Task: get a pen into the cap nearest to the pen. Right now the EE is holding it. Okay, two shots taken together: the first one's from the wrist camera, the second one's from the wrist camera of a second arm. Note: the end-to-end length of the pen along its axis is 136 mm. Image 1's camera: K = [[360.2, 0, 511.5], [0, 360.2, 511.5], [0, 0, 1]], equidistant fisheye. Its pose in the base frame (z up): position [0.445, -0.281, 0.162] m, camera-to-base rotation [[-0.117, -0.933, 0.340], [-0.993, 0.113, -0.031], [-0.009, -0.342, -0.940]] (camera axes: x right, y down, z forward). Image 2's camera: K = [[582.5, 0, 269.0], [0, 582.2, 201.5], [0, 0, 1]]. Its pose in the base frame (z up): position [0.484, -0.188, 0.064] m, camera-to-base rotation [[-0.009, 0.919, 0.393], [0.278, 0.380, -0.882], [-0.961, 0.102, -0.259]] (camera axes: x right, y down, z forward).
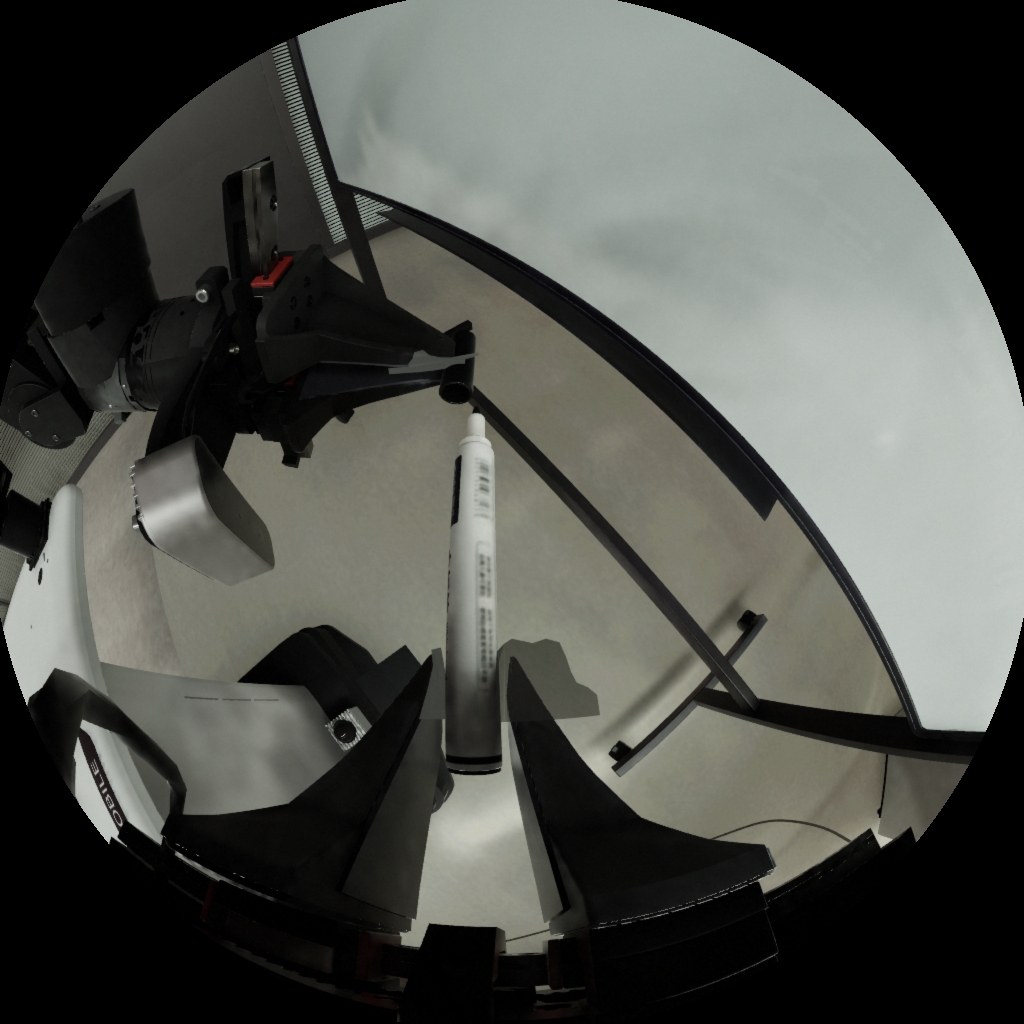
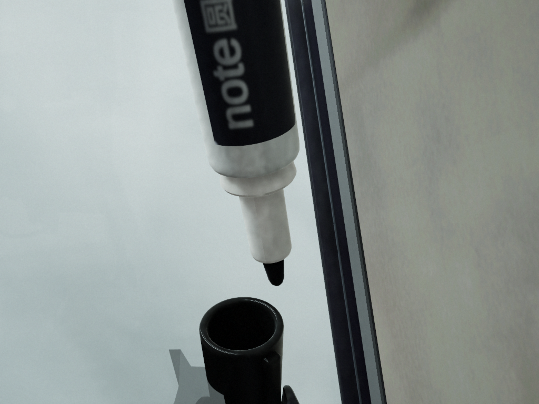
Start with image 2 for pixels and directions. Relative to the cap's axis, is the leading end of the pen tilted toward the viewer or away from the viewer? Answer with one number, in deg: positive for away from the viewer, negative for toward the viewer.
-1

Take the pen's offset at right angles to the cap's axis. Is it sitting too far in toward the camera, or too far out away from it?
Too far out away from it

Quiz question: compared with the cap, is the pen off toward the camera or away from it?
Away from it

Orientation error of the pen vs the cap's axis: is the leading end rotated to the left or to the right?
right

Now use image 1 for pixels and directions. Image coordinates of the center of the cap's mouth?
(455,393)

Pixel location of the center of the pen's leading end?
(476,406)

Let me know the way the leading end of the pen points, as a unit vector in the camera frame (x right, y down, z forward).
[-0.04, -0.86, 0.51]

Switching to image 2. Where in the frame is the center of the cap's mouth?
(241,323)

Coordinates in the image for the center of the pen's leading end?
(277,284)

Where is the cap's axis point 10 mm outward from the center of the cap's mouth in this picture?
(239,277)

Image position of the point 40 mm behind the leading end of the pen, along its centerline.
(240,75)

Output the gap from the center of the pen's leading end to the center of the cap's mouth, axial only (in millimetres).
0.1 mm

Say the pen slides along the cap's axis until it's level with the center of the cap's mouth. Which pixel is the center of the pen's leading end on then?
(277,285)

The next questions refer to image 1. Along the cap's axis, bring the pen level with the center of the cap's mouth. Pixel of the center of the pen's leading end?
(476,406)
